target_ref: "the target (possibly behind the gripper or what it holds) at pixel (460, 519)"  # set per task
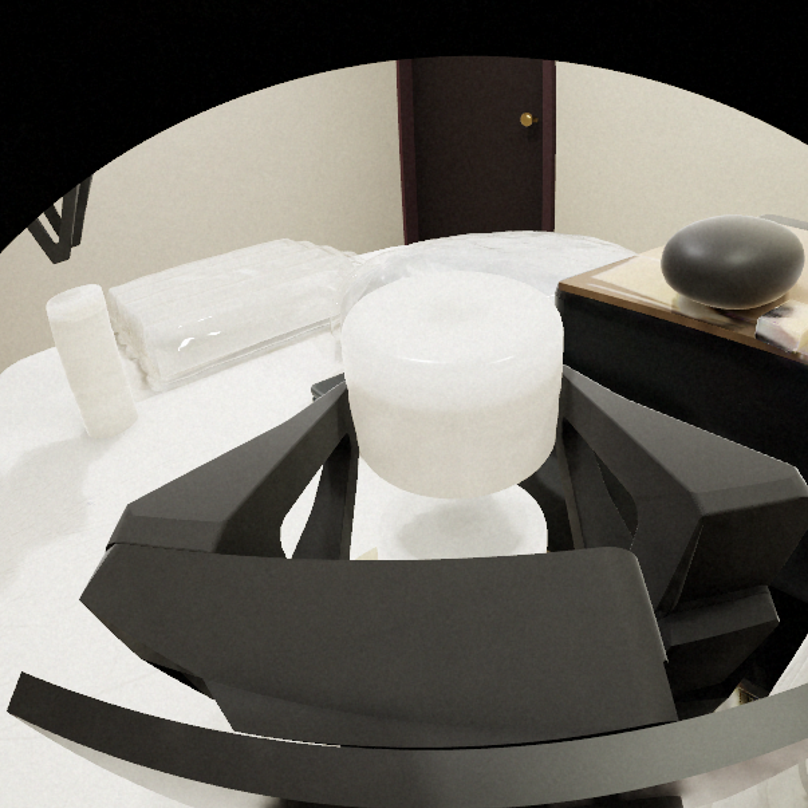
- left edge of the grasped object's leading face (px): [358, 428]
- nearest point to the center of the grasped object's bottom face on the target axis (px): [456, 430]
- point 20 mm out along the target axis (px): [458, 467]
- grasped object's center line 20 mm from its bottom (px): [453, 362]
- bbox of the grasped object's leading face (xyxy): [358, 370, 556, 498]
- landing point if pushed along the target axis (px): [460, 513]
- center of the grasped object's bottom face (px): [456, 424]
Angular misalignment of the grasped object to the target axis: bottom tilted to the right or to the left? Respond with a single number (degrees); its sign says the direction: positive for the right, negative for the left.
0
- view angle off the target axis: 46°
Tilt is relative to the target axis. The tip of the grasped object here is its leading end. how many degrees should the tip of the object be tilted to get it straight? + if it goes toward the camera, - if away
+7°
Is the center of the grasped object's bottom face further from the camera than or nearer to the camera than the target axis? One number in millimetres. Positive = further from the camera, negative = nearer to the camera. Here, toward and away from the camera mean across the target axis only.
2.6
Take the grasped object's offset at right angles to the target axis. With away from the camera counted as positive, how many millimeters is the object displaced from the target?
2.6 mm
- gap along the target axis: 32.6 mm
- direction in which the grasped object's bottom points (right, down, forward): [0.02, 0.84, 0.54]
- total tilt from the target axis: 7°
